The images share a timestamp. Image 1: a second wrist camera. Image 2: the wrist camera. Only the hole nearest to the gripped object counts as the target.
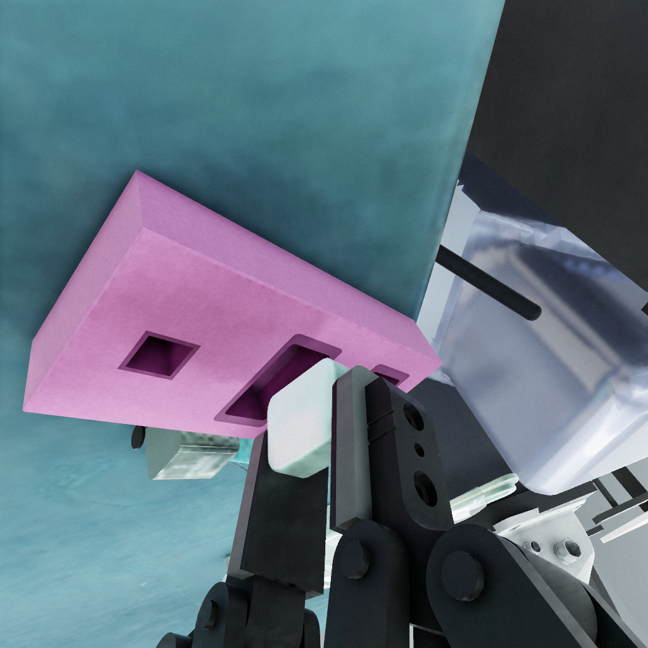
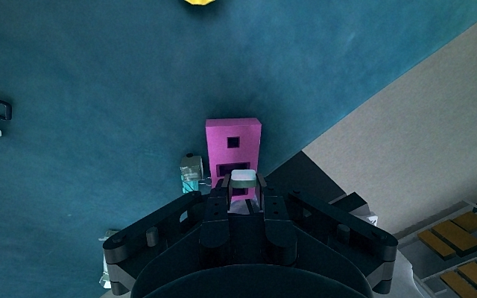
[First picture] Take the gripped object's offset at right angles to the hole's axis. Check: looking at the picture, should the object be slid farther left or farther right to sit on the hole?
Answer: Farther left
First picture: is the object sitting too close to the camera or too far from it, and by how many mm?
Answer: too close to the camera, 6.3 mm
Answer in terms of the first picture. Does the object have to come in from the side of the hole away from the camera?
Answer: No
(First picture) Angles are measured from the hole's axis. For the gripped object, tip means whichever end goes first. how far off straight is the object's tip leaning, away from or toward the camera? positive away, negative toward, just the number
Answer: +2°
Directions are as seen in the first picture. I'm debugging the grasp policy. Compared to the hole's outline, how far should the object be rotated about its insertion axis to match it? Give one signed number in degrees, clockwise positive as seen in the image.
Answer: 2°
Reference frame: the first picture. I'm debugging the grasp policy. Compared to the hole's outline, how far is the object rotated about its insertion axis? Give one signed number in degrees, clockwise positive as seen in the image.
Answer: -2°
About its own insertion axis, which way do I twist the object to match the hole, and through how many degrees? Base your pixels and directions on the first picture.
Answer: Clockwise, through 2 degrees.
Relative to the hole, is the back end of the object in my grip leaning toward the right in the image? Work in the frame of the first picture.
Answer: No
